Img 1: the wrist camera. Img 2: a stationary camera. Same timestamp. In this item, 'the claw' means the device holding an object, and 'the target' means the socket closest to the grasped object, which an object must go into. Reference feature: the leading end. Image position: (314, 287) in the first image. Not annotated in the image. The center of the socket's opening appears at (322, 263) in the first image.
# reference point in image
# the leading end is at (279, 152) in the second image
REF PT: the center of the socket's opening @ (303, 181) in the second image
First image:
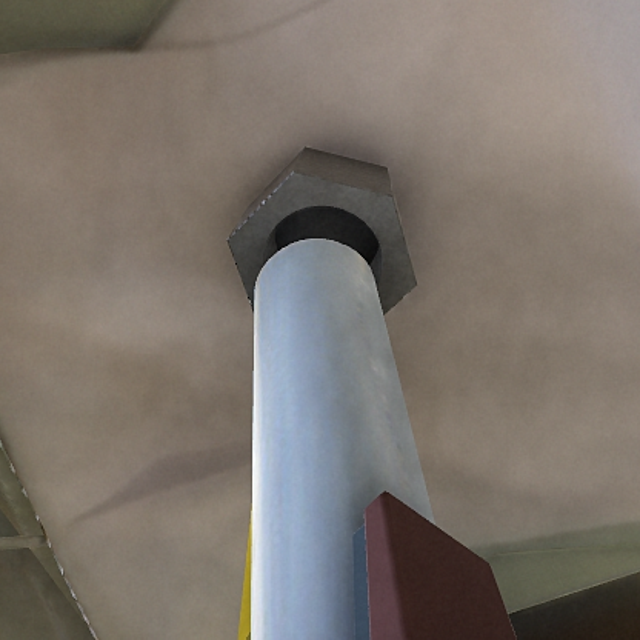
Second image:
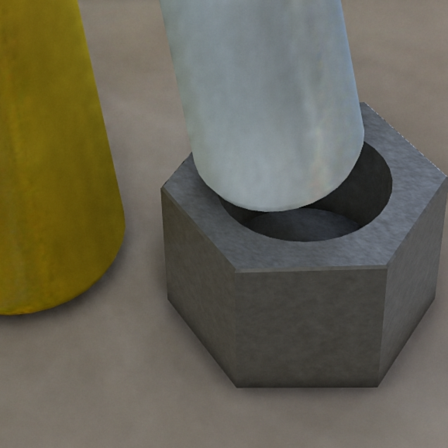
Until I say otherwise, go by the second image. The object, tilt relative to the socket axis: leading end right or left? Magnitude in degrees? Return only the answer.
right, 8°
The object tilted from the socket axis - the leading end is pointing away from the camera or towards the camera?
away
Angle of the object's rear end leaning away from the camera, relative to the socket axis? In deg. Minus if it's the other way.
-6
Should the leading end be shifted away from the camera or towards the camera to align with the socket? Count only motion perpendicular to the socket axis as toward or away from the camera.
towards
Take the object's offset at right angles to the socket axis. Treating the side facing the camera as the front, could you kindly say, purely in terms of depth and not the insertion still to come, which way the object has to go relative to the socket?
Toward the front
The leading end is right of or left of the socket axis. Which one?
left
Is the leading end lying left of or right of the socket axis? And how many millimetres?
left, 5.1 mm
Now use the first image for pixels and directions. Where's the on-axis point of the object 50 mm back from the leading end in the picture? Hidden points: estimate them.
(328, 404)
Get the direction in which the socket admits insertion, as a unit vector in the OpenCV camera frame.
[0.02, -0.28, 0.96]
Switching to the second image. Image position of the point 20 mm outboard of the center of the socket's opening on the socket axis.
(305, 108)
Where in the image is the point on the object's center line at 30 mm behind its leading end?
(259, 51)
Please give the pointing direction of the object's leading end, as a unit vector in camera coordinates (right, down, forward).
[0.25, 0.61, 0.75]
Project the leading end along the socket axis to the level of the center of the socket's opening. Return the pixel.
(279, 171)
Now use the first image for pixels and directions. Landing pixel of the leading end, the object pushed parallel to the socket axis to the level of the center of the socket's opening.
(316, 279)
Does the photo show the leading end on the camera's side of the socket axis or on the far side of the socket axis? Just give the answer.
far side
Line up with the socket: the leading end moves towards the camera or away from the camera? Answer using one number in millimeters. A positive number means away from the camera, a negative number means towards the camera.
-6.0
